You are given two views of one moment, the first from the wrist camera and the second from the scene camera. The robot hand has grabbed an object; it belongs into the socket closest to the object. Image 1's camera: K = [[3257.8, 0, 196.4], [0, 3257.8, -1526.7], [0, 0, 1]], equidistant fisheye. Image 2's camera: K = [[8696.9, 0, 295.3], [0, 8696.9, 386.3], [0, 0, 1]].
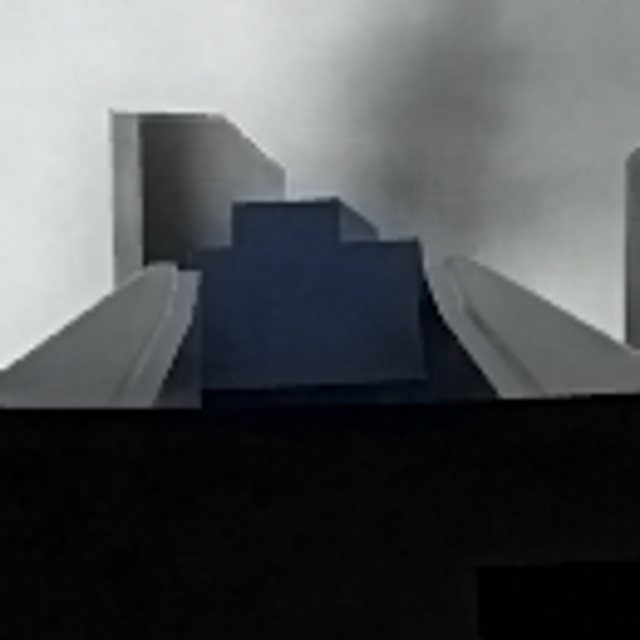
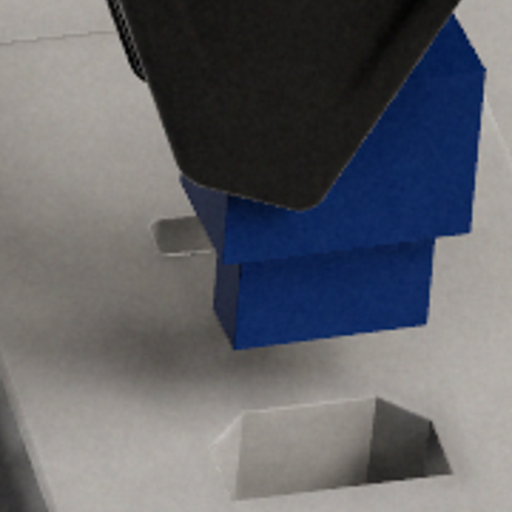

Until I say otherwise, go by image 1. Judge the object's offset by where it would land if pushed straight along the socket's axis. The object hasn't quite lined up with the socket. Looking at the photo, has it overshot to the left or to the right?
It has overshot to the right.
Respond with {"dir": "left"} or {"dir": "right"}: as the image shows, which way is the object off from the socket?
{"dir": "right"}
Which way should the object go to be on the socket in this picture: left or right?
left
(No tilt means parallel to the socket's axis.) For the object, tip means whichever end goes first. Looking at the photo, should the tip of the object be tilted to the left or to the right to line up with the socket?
To the right.
